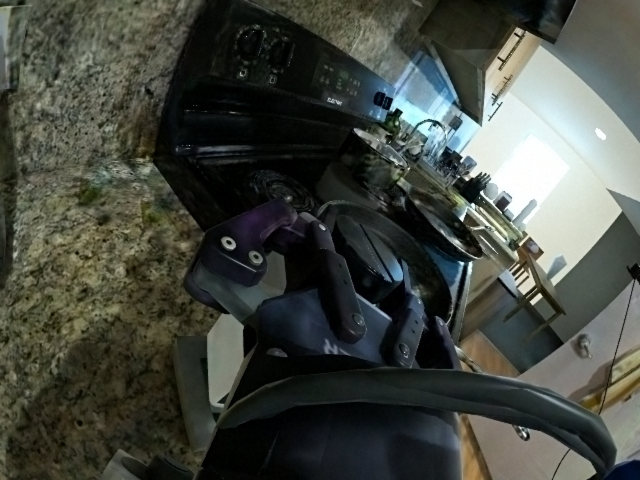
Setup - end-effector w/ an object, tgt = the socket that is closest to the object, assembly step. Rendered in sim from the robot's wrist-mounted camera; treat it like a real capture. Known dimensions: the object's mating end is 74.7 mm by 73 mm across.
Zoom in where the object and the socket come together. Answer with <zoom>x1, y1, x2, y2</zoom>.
<zoom>110, 200, 390, 480</zoom>
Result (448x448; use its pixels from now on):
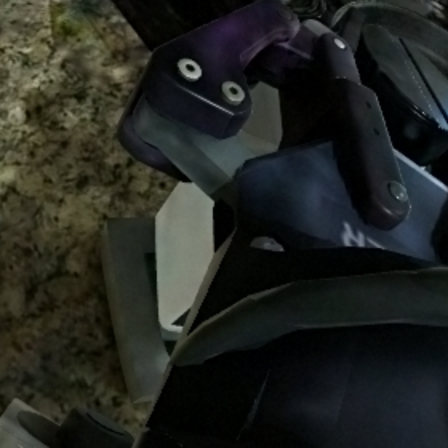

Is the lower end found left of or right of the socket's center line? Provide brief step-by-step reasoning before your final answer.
Lower end at (213, 277), socket at (212, 290)
Gap along the axis ≈ 15.0 mm
Pushed straight in, it lands at (206, 286)
Its miss has a component of 6.1 px left
Scale that way ≈ 1.64 px/mm
Offset = 6.1 / 1.64 = 3.7 mm
Answer: Left

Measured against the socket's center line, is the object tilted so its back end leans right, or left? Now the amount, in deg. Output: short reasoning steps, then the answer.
Lower end at (213, 277)
50 mm back along its center line: (257, 238)
If it were straight, that would be at (243, 243)
The difference has a component of 14.0 px right
At about 1.95 px/mm, that's 14.0 / 1.95 = 7.2 mm
Its back end leans asin(7.2 / 50) = 8° that way, so its lower end points left
Answer: Right, 8°

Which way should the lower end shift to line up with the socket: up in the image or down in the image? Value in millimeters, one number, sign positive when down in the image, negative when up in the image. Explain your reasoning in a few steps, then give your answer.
Lower end at (213, 277), socket at (212, 290)
Gap along the axis ≈ 15.0 mm
Pushed straight in, it lands at (206, 286)
Its miss has a component of 3.1 px up in the image
Scale that way ≈ 1.47 px/mm
Offset = 3.1 / 1.47 = 2.1 mm
Answer: 2.1

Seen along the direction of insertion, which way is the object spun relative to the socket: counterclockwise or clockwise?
It's spun clockwise.

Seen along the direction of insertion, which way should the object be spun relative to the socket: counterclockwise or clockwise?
It should be spun counterclockwise.

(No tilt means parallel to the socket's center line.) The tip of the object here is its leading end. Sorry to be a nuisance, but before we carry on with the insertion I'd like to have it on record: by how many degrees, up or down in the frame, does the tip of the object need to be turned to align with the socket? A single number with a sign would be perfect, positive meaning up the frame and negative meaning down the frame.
+7°
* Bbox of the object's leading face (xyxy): [154, 212, 277, 339]
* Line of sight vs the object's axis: 37°
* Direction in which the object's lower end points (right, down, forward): [-0.61, 0.70, 0.39]
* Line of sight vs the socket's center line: 26°
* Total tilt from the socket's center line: 11°
